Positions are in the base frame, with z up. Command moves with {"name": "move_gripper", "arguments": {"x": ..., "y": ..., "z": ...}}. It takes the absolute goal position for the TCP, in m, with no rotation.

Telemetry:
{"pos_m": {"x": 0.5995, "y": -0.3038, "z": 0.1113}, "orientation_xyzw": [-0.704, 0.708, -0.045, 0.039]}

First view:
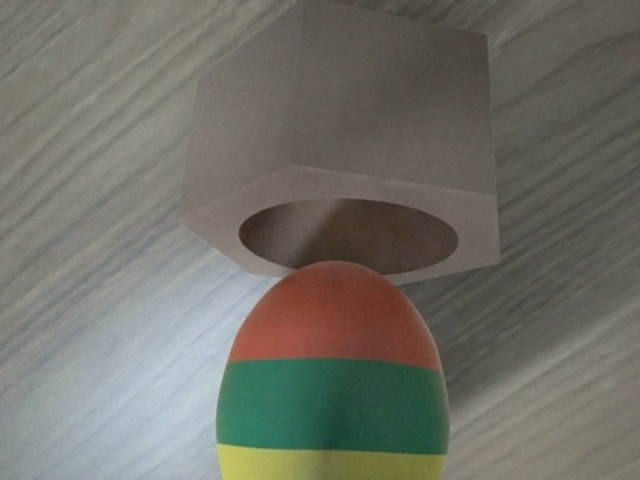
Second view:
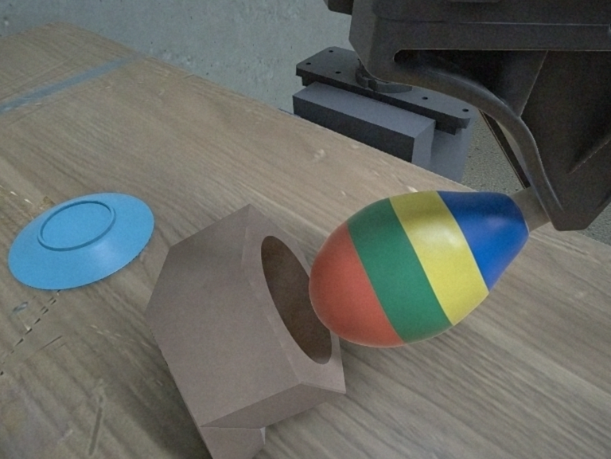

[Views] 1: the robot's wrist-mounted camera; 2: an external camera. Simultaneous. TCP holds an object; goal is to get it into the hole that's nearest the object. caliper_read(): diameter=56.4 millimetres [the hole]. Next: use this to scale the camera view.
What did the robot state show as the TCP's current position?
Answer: {"x": 0.5995, "y": -0.3038, "z": 0.1113}
